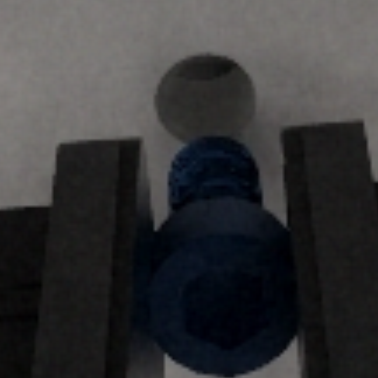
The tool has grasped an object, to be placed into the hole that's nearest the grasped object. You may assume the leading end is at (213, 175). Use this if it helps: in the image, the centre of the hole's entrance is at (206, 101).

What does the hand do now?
Tilt the object's back end 5 degrees farther from the camera, pivoting on its leading end. Move the object 6 mm closer to the camera. Then slide it straight in.
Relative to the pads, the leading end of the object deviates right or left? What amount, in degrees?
left, 2 degrees
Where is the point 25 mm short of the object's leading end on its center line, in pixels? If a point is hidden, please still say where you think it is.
(223, 290)
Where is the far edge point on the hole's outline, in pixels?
(210, 146)
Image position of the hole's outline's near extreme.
(202, 55)
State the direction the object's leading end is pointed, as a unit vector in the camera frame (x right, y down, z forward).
[-0.05, -0.36, 0.93]
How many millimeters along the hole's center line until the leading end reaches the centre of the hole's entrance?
3 mm
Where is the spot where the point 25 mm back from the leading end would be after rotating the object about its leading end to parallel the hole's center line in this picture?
(225, 315)
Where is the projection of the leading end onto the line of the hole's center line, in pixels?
(207, 117)
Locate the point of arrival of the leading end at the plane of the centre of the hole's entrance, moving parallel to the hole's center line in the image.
(212, 158)
